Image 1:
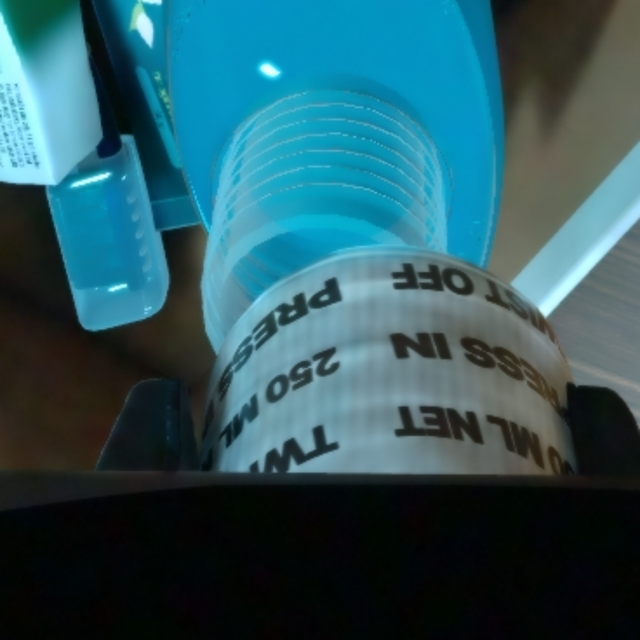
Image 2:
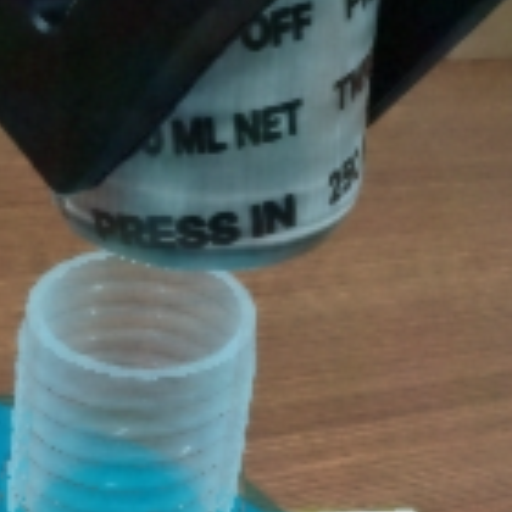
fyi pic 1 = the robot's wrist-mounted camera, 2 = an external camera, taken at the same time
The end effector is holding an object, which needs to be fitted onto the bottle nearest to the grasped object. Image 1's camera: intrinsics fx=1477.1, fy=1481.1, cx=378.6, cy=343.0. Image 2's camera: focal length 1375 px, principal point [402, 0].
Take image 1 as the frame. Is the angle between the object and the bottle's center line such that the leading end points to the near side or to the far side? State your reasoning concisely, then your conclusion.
If it were straight, the object would be seen about 39° from end-on
It's seen about 35° from end-on
Its back end leans 39 - 35 = 4° to the near side, so its leading end points to the far side
So: far side

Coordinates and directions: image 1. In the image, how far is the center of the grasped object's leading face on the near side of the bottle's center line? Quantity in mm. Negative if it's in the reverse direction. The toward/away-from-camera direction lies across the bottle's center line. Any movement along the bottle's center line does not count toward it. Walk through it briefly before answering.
Image 1: leading end at [389, 383], bottle at [323, 317]
Image 2: leading end at [201, 201], bottle at [143, 308]
Let g be the gap along the axis, d the offset away from image 1's camera, and s the offset to the right in image 1
s ≈ 6.5 mm
In image 1 it looks 5.6 mm out along the axis: 0.59 g + 0.81 d - 0.03 s = 5.6
In image 2 it looks 11.2 mm out along the axis: 0.83 g - 0.43 d + 0.36 s = 11.2
Solving: g = 10.4 mm, d = -0.5 mm
So: 0.5
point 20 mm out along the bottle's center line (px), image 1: [313, 452]
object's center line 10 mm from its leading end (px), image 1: [390, 450]
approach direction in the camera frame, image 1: [0.01, -0.60, 0.80]
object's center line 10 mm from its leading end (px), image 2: [208, 114]
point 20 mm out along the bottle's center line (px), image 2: [162, 137]
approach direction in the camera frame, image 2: [-0.16, 0.92, 0.35]
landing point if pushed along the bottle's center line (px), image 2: [190, 286]
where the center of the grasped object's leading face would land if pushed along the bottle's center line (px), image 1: [390, 316]

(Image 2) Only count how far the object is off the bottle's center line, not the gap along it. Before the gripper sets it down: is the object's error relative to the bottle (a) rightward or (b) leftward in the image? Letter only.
a

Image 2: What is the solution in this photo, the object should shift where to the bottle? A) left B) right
A
